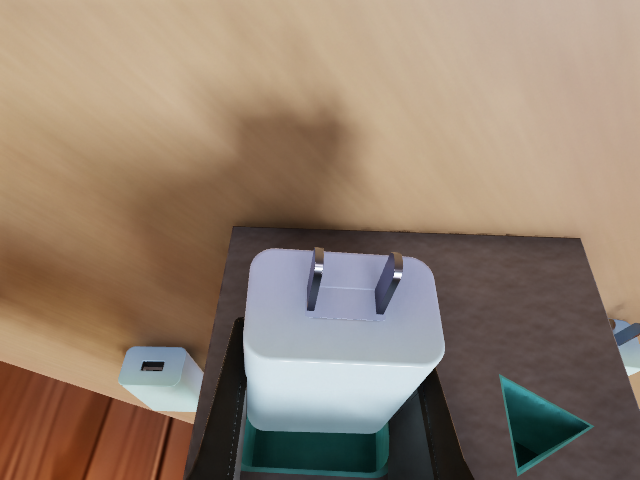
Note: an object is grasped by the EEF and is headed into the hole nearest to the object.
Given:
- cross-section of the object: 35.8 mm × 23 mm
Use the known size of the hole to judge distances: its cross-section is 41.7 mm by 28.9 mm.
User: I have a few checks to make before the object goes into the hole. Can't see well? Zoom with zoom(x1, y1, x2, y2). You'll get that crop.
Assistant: zoom(110, 120, 470, 480)
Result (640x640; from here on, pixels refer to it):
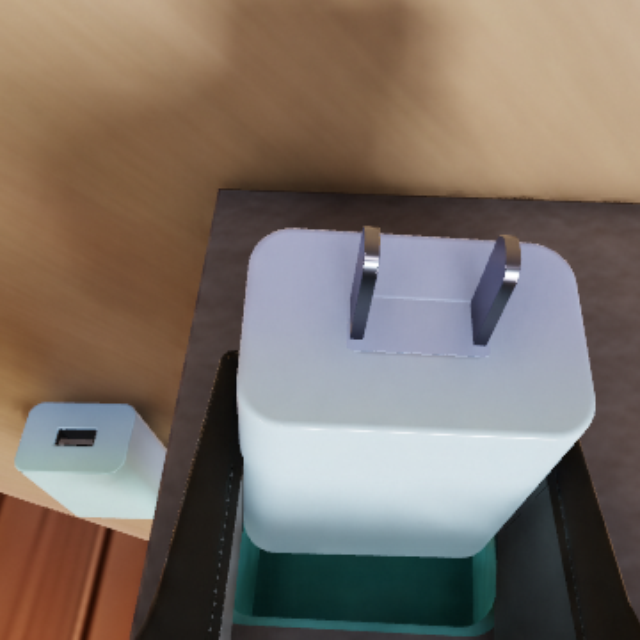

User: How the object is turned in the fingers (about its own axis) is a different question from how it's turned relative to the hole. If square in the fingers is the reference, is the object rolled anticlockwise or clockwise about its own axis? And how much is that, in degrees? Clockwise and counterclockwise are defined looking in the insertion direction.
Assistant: 1° clockwise

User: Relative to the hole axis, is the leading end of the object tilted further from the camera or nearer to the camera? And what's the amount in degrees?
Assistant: 1° further

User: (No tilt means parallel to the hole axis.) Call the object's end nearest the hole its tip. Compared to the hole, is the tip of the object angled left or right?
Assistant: Left.

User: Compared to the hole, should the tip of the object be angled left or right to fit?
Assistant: Right.

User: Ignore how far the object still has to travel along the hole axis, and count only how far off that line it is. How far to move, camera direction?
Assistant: 3.7 mm toward the camera.

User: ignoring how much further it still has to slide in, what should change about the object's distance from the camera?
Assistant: make it closer

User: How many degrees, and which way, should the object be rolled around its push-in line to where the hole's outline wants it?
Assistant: 3° clockwise.

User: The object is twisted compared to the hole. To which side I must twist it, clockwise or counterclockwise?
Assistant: Clockwise
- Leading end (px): (368, 475)
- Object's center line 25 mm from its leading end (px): (390, 410)
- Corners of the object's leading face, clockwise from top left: (254, 397), (480, 407), (492, 559), (240, 552)
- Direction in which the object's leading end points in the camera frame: [-0.11, 0.58, 0.81]
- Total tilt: 7°
